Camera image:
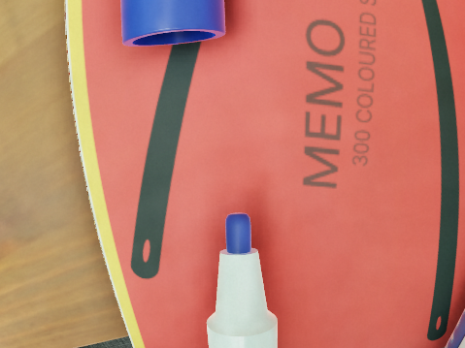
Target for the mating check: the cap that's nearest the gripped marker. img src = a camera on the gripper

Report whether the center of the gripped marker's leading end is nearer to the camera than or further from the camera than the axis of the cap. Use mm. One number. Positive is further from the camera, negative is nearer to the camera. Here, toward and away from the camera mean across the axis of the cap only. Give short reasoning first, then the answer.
Leading end at (237, 213), cap at (173, 38)
Gap along the axis ≈ 27.6 mm
Pushed straight in, it lands at (231, 29)
Its miss has a component of 5.4 px nearer to the camera
Scale that way ≈ 1.05 px/mm
Offset = 5.4 / 1.05 = 5.1 mm
So: -5.1
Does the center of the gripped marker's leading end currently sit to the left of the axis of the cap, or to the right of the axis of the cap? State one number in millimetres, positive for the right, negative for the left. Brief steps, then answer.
Leading end at (237, 213), cap at (173, 38)
Gap along the axis ≈ 27.6 mm
Pushed straight in, it lands at (231, 29)
Its miss has a component of 57.6 px to the right
Scale that way ≈ 7.24 px/mm
Offset = 57.6 / 7.24 = 8.0 mm
So: 8.0
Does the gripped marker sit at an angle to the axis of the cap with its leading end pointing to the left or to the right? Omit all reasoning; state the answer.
right
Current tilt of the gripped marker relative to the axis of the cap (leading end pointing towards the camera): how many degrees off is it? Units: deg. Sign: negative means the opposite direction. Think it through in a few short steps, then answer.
If it were straight, the gripped marker would be seen about 113° from end-on
It's seen about 95° from end-on
Its back end leans 113 - 95 = 18° nearer to the camera, so its leading end points further from the camera
So: -18
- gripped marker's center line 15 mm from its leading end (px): (241, 304)
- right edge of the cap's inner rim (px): (215, 35)
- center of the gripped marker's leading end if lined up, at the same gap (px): (187, 205)
